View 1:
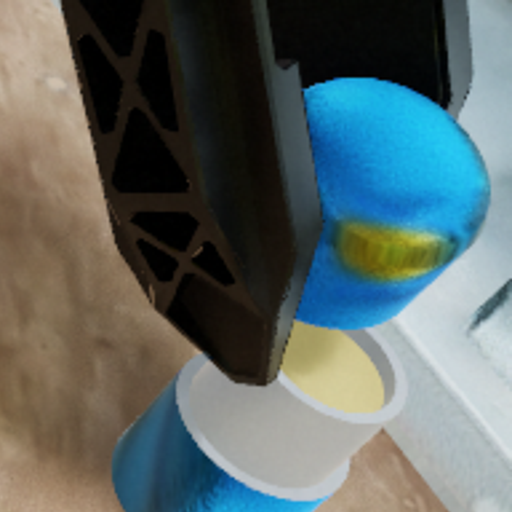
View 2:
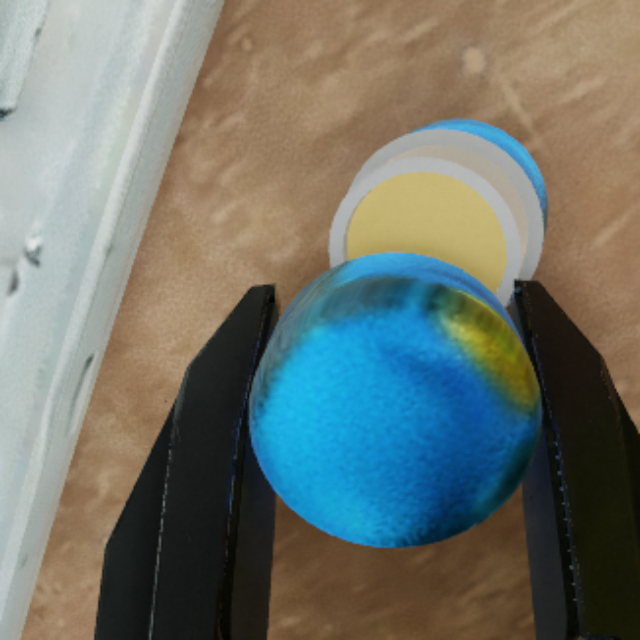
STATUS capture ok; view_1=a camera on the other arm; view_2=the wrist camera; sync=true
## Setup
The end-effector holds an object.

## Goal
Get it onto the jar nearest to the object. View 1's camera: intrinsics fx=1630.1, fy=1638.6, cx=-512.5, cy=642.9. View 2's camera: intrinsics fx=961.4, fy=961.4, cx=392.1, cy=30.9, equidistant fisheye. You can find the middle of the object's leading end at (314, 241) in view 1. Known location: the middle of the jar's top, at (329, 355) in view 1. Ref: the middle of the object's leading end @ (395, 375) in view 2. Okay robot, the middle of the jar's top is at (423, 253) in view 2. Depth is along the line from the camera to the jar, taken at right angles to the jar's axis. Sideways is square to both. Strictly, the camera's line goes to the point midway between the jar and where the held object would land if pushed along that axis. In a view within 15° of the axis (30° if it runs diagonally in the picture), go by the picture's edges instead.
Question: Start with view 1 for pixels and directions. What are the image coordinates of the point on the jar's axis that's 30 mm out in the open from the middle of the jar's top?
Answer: (467, 217)

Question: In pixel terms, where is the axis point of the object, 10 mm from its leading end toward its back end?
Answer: (352, 200)

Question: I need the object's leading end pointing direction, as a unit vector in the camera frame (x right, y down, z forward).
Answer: [-0.11, 0.39, 0.92]

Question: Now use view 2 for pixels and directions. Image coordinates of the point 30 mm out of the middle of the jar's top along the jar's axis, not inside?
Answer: (378, 312)

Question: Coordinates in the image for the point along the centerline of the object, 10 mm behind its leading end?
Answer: (395, 401)

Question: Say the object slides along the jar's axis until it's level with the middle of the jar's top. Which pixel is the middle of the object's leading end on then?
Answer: (411, 347)

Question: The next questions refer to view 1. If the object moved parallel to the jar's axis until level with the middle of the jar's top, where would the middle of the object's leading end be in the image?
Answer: (265, 296)

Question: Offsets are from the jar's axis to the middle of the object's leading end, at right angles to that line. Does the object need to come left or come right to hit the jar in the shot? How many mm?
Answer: Right, 13.7 mm

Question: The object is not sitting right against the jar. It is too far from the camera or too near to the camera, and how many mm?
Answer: Too far from the camera, by 2.0 mm.

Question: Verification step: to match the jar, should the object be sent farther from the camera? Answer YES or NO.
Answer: NO

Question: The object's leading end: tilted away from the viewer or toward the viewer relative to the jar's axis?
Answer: away

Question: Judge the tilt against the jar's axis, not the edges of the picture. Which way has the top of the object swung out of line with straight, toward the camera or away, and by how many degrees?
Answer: Toward the camera, 11.0°

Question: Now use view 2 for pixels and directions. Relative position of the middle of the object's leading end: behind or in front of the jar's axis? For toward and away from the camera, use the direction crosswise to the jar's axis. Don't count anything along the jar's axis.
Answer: behind

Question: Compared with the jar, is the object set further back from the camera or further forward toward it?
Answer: Further back
